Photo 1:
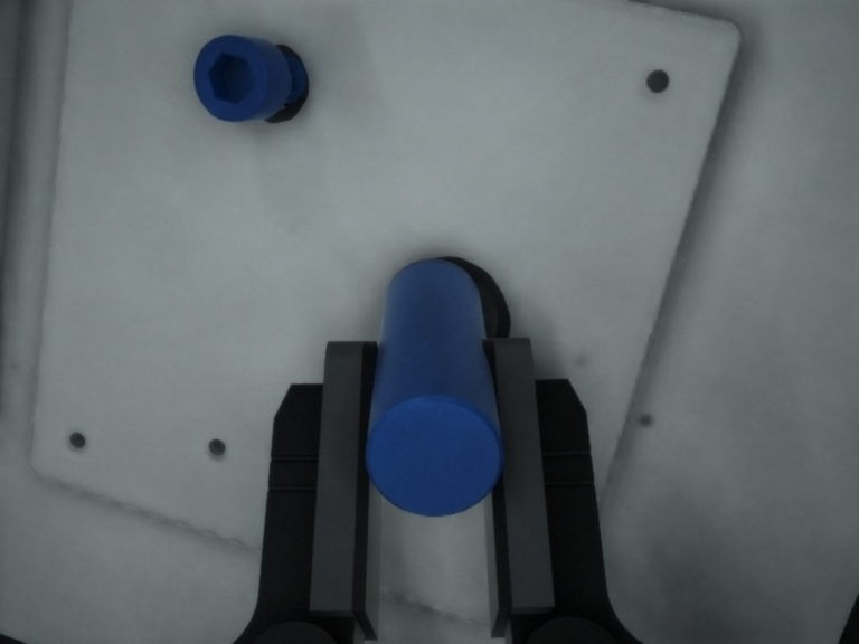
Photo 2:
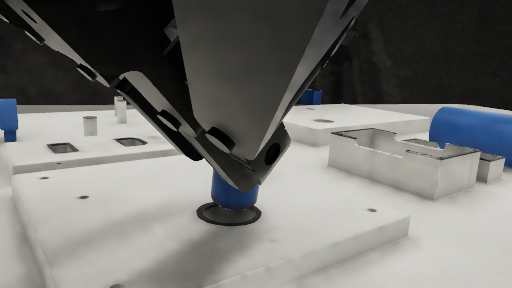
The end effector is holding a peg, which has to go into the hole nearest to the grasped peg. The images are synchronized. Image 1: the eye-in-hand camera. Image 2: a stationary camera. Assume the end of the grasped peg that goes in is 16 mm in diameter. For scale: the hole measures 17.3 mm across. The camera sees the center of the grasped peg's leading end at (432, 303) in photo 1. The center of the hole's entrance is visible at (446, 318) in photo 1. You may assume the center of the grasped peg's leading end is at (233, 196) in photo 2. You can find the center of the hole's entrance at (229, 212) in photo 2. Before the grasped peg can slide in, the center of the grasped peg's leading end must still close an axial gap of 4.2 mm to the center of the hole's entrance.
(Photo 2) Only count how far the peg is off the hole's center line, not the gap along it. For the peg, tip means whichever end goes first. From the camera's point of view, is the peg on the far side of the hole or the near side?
The far side
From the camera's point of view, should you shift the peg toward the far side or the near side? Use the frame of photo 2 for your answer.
The near side
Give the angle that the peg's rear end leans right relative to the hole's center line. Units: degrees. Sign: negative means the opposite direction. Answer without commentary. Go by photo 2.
4.1
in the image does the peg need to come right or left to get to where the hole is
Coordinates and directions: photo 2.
left
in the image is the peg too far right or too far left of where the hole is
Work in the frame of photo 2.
too far right
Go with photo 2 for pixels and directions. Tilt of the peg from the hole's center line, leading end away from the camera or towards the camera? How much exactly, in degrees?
15.2° away
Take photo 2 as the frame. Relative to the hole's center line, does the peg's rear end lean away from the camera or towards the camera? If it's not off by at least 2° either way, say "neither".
Towards
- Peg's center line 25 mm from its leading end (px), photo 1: (432, 367)
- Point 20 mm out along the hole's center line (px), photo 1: (417, 349)
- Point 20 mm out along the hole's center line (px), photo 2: (231, 154)
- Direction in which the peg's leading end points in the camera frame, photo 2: [-0.13, 0.88, 0.46]
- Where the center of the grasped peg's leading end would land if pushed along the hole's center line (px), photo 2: (233, 208)
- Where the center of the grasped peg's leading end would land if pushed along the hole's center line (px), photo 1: (438, 298)
